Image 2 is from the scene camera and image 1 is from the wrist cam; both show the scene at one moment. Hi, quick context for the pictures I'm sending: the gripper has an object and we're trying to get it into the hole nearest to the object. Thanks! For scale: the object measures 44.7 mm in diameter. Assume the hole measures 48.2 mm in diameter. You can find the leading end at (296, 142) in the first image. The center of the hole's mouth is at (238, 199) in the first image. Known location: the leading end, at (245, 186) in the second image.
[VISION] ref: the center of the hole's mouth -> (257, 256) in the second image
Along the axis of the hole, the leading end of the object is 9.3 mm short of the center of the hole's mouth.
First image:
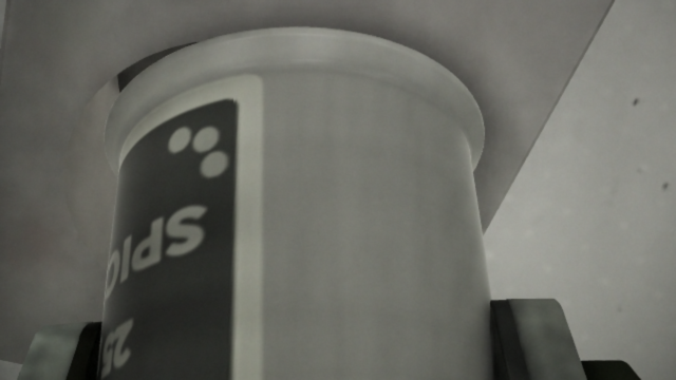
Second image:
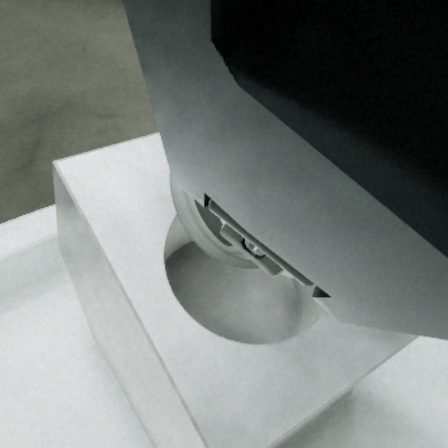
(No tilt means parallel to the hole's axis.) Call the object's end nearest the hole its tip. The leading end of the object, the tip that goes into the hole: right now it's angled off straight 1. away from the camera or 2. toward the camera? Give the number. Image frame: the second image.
1

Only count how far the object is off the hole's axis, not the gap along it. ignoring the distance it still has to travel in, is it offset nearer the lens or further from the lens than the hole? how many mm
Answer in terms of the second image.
further from the lens, 12 mm

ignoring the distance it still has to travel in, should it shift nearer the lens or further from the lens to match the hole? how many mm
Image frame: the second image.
nearer the lens, 12 mm

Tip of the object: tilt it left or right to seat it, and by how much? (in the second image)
Right by 25°

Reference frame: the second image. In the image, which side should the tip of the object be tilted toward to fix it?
Right
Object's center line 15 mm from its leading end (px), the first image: (299, 253)
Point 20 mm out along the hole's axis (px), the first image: (227, 293)
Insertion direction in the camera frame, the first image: [-0.04, -0.55, 0.83]
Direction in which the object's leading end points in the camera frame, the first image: [-0.04, -0.86, 0.51]
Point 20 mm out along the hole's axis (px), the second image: (278, 223)
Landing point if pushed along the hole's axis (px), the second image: (237, 202)
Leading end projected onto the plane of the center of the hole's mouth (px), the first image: (297, 106)

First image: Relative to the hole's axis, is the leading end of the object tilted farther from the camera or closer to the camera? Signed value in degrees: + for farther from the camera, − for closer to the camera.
-26

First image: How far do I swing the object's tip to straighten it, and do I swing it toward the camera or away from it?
26°, away from the camera

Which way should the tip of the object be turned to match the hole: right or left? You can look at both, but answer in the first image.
Right

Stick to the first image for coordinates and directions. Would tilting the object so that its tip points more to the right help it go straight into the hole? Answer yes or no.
yes
